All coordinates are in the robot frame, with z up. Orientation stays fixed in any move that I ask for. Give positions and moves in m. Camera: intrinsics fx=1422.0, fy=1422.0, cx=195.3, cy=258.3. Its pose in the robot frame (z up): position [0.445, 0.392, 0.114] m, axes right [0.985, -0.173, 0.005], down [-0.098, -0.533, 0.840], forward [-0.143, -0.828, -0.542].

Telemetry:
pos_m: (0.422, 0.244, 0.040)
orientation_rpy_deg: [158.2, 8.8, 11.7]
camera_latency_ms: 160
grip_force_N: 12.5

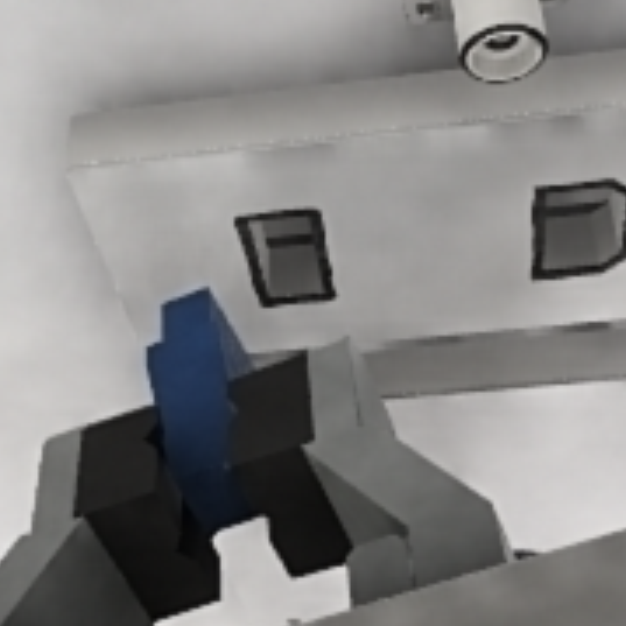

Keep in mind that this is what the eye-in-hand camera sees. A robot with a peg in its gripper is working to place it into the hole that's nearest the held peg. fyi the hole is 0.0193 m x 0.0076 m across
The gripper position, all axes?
(0.422, 0.244, 0.040)

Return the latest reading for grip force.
12.5 N

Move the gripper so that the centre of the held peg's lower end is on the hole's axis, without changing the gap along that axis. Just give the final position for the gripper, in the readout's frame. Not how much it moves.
(0.431, 0.243, 0.040)
